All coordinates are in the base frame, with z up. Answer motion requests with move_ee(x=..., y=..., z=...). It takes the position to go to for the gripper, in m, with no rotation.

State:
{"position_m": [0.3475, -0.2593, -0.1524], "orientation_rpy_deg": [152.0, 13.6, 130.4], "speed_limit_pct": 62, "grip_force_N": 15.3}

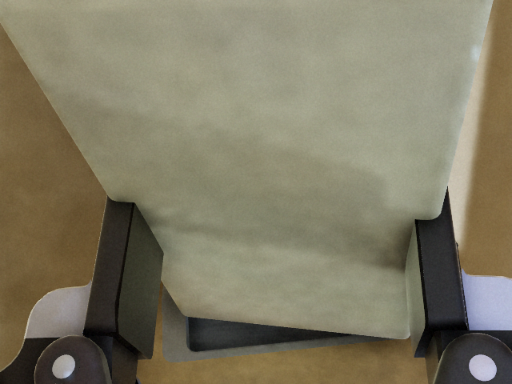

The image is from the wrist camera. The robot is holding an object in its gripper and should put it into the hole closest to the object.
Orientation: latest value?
[152.0, 13.6, 130.4]
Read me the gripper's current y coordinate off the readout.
-0.2593
